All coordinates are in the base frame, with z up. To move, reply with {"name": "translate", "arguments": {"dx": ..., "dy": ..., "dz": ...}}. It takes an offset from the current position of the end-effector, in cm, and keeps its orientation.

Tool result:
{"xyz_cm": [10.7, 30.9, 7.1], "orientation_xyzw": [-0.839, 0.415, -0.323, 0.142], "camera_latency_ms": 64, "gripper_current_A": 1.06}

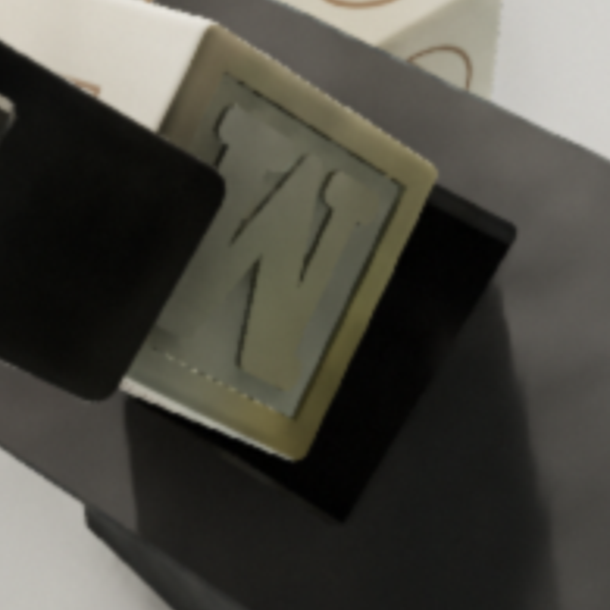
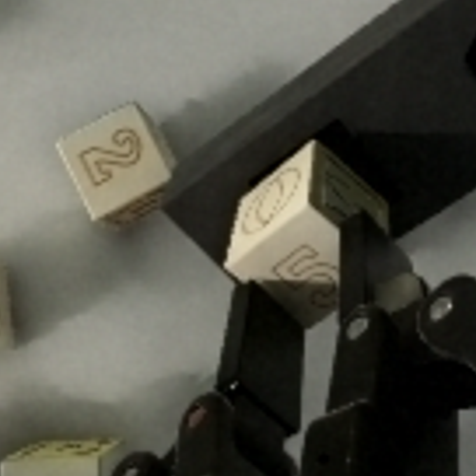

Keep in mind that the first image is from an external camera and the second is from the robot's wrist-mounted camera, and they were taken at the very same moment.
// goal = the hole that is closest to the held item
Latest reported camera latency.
64 ms
